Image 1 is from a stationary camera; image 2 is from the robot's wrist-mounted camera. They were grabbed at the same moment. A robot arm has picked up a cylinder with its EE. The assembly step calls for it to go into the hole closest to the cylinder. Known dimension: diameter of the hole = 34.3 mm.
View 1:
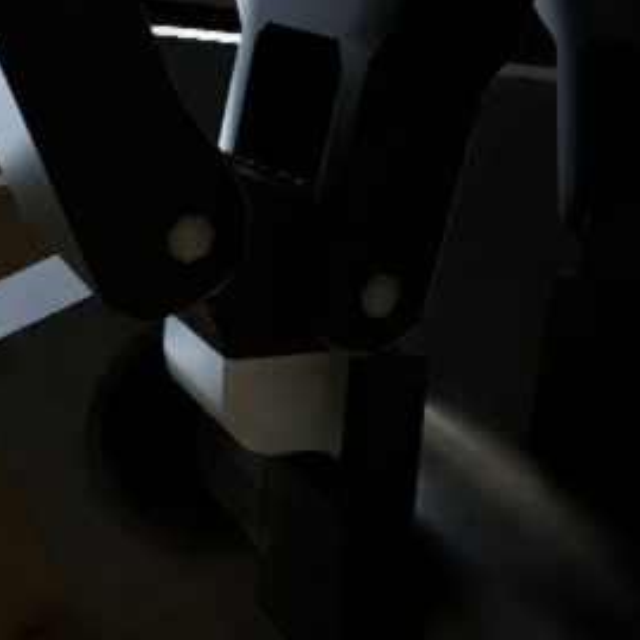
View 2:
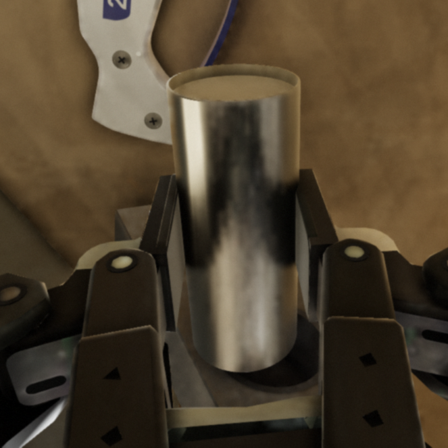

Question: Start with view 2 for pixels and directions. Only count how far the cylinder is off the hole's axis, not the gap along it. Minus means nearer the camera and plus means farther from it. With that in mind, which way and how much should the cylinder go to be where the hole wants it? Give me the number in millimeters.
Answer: +5.6 mm

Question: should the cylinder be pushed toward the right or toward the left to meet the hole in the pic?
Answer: toward the right

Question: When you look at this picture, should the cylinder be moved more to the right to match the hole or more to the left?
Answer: right

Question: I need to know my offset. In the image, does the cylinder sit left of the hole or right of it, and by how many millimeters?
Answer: Left of it, 8.8 mm

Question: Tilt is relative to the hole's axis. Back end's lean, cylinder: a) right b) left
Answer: b
